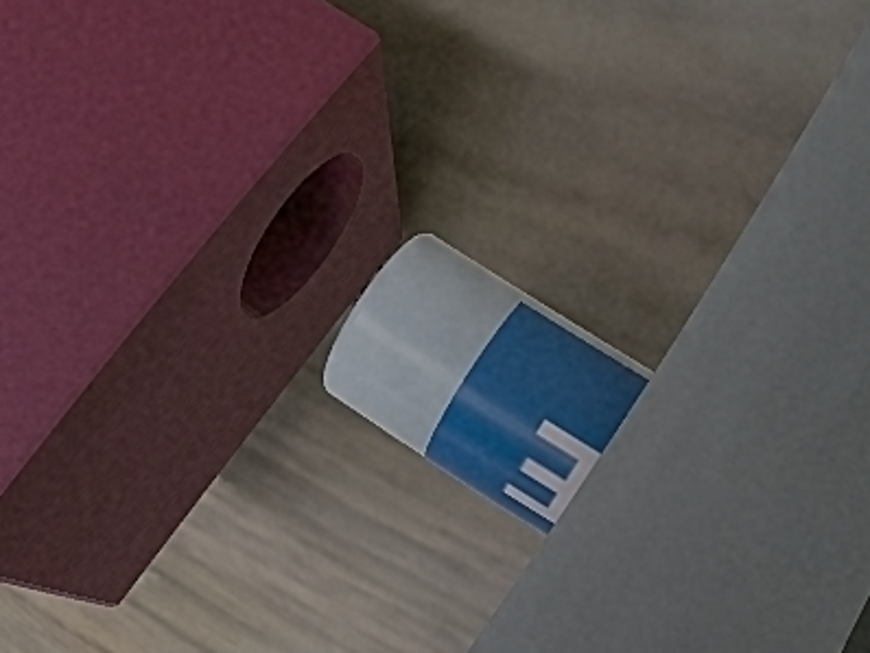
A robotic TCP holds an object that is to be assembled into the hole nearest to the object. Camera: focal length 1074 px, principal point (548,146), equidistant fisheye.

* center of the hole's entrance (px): (303,236)
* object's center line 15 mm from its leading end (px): (505,394)
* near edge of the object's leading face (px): (357,298)
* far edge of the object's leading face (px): (392,320)
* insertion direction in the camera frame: [-0.84, -0.51, 0.20]
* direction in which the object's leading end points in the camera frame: [-0.85, -0.51, 0.17]
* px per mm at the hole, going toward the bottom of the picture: 9.4
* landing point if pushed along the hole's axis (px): (278,242)
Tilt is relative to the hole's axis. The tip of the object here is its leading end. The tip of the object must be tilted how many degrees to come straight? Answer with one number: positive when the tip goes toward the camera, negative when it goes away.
-2°
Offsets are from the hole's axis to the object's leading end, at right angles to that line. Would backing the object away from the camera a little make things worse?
No
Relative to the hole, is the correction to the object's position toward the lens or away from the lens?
Away from the lens
